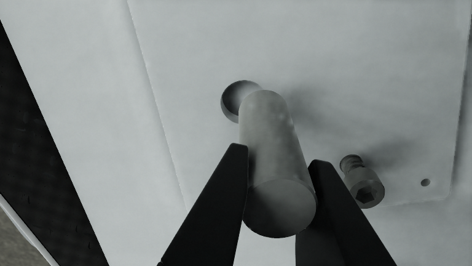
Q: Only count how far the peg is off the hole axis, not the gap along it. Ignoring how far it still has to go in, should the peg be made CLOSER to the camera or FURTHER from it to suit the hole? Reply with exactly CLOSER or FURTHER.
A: FURTHER
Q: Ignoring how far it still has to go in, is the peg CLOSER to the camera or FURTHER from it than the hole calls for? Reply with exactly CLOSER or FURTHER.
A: CLOSER
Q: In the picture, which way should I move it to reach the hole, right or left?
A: left
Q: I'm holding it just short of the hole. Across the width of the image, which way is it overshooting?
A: To the right.
